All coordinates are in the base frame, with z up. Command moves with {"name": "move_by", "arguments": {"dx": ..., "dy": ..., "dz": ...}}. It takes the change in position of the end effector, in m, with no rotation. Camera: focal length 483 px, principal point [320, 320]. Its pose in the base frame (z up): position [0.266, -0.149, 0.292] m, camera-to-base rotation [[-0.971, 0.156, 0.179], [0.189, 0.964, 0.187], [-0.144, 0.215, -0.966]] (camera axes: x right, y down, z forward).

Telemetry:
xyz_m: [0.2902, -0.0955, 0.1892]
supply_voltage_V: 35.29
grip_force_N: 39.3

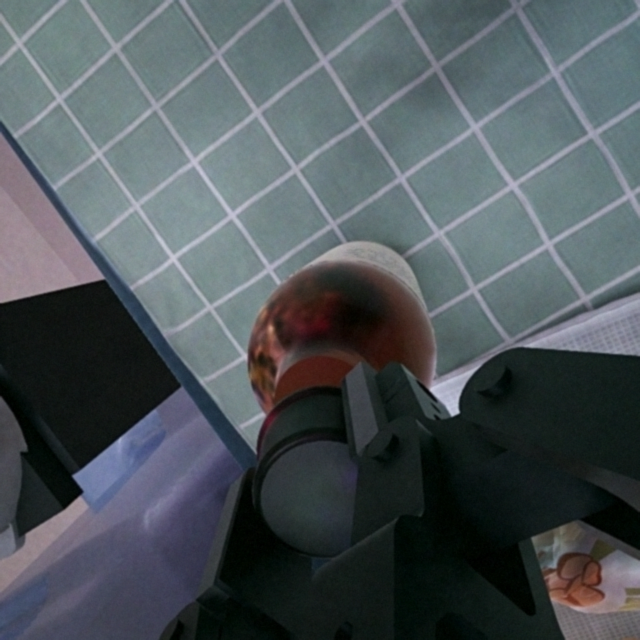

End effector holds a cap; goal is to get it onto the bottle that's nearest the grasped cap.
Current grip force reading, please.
39.3 N
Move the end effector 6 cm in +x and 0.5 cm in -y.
{"name": "move_by", "arguments": {"dx": 0.0600, "dy": -0.0050, "dz": 0.0000}}
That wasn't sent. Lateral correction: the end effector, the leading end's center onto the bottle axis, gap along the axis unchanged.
{"name": "move_by", "arguments": {"dx": -0.0001, "dy": -0.0084, "dz": 0.0000}}
